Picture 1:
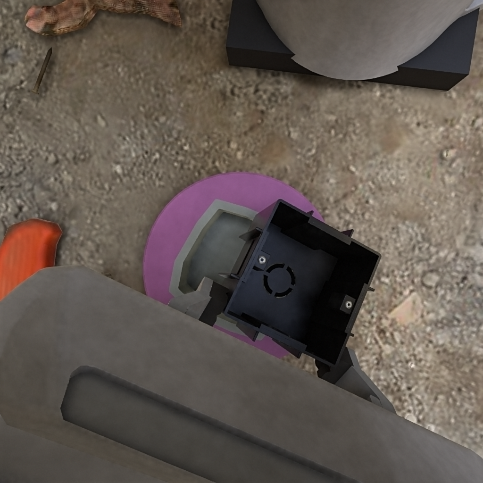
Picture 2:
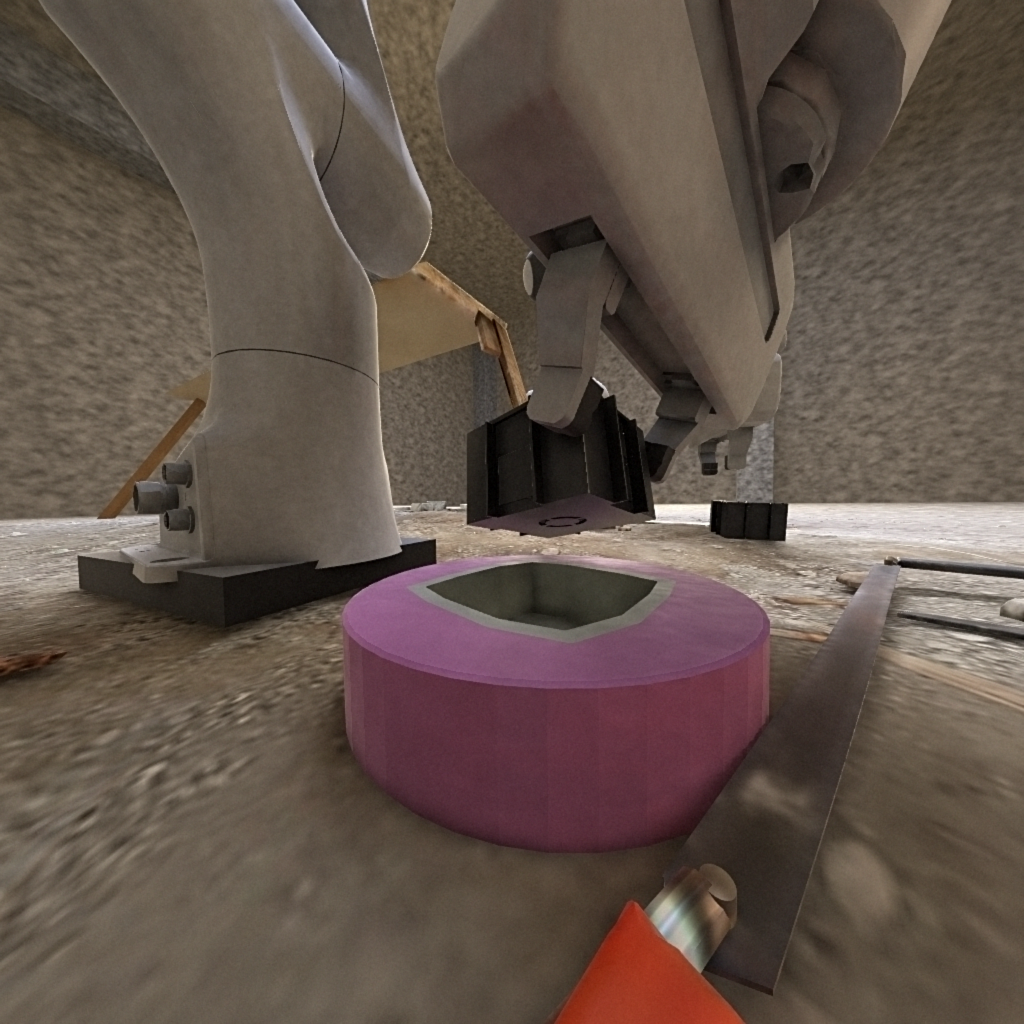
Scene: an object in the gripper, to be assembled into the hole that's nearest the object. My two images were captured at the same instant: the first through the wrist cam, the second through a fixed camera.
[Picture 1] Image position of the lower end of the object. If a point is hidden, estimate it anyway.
(278, 280)
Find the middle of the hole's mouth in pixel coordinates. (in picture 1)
(238, 269)
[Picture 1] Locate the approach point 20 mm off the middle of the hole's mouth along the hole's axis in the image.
(236, 272)
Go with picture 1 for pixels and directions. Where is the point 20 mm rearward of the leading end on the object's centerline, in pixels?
(289, 281)
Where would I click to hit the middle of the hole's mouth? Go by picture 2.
(542, 584)
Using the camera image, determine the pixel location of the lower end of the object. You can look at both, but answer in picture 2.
(562, 522)
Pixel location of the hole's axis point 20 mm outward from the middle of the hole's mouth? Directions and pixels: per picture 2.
(542, 533)
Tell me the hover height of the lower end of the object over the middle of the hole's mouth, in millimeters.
22.4
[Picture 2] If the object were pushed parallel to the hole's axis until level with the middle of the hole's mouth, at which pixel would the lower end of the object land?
(562, 569)
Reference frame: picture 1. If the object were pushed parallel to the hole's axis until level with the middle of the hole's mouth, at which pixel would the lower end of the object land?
(277, 276)
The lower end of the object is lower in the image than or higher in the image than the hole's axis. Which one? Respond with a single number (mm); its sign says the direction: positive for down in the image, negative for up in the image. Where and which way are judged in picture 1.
4.4
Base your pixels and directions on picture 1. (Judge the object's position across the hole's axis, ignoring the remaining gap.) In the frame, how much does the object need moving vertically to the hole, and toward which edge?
4.4 mm, toward the top edge
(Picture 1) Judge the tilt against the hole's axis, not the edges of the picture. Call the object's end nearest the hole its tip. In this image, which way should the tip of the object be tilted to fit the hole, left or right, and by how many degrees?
Right, 15 degrees
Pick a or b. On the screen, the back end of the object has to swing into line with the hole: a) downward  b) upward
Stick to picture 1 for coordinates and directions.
a
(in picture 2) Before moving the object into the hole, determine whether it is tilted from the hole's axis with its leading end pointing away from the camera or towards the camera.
towards
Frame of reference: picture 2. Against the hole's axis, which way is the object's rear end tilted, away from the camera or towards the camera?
away
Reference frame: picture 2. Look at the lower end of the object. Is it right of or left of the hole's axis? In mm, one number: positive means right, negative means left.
8.6
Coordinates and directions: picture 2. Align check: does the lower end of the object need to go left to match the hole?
yes
